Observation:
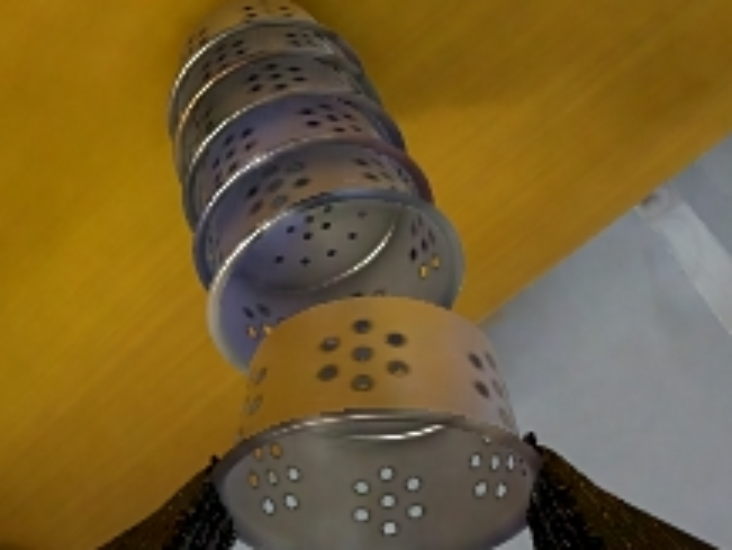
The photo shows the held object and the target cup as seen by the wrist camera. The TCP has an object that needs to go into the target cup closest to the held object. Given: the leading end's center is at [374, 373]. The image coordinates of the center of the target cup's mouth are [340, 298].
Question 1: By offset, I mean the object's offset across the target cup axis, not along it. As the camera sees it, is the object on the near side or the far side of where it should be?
the near side

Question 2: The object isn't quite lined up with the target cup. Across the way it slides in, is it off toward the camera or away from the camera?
toward
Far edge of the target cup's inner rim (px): [368, 369]
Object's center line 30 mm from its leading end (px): [378, 483]
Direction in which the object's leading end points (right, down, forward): [-0.07, -0.74, 0.67]
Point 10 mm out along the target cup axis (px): [350, 324]
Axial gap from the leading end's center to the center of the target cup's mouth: 36.2 mm
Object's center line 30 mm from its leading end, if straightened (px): [415, 474]
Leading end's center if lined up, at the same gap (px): [379, 398]
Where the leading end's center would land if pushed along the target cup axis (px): [335, 272]
